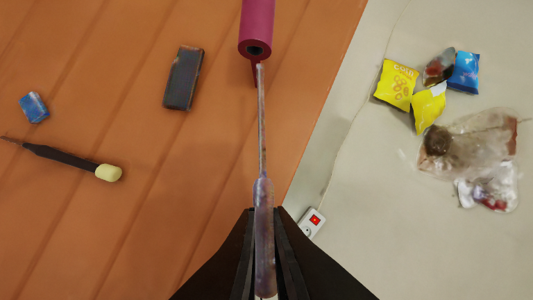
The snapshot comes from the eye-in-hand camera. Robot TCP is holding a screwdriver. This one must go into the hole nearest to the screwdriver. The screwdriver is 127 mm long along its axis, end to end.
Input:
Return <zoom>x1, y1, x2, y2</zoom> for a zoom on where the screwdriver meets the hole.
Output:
<zoom>200, 0, 300, 100</zoom>
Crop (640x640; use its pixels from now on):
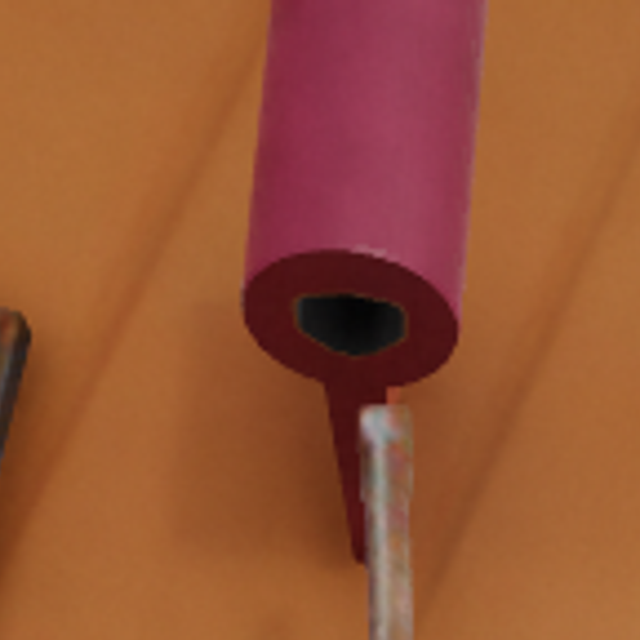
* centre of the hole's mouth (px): [350, 326]
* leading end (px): [384, 411]
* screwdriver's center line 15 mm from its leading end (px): [388, 543]
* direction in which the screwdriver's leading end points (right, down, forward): [-0.03, -0.97, 0.24]
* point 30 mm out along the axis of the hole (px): [323, 621]
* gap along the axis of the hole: 6.8 mm
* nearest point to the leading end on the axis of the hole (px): [344, 391]
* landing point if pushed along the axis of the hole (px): [390, 347]
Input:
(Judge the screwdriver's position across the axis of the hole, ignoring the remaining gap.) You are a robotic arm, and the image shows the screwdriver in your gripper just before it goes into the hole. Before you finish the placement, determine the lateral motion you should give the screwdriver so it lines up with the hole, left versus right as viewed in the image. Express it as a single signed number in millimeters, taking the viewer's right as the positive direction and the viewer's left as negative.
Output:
-4.1 mm
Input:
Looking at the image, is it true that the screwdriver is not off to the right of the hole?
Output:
No
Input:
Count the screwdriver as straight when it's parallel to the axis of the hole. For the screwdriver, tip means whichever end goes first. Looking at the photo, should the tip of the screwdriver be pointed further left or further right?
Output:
It should be pointed further right.
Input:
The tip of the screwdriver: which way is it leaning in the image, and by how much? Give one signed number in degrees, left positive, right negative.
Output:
5.5°
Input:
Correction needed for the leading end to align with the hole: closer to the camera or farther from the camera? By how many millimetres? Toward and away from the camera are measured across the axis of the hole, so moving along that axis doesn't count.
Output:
2.5 mm closer
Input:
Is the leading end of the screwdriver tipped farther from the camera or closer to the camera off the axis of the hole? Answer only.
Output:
farther
